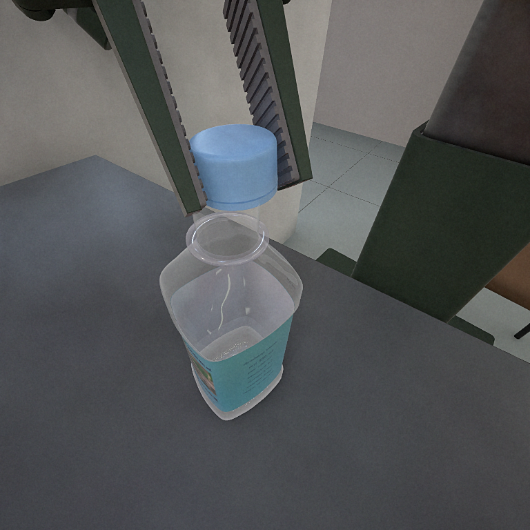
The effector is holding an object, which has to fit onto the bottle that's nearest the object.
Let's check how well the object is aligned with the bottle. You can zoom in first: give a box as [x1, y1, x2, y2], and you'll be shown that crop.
[140, 70, 340, 270]
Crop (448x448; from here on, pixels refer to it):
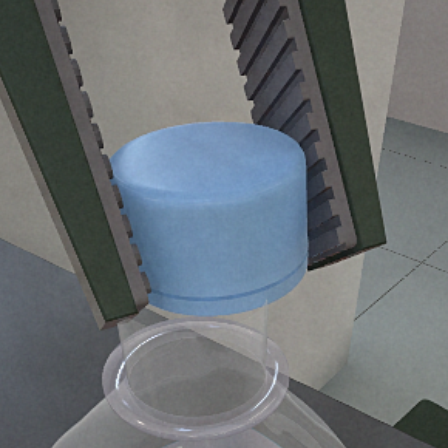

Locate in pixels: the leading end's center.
[218, 265]

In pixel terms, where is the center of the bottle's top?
[197, 368]

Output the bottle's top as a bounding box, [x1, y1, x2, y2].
[101, 315, 290, 435]

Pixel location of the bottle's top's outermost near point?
[199, 435]

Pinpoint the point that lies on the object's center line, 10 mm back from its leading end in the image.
[211, 210]

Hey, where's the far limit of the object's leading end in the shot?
[215, 224]

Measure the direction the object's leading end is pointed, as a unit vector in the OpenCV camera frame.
[0.03, 0.69, 0.72]

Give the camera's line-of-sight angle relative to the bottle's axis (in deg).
51 degrees

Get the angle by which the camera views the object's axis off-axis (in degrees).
60 degrees

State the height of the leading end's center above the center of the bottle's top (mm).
14.7 mm

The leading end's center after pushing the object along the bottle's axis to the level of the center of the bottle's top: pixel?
[220, 334]

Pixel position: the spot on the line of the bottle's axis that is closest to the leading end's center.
[192, 298]

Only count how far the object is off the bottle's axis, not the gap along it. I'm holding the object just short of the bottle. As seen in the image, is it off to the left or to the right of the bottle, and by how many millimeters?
To the right, 4.7 mm

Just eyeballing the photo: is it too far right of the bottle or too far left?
It's too far right.

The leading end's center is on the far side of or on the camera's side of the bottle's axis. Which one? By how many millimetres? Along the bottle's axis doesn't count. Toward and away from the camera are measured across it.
Far side, 10.2 mm

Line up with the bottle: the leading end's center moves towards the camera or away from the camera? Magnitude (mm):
Towards, 10.2 mm
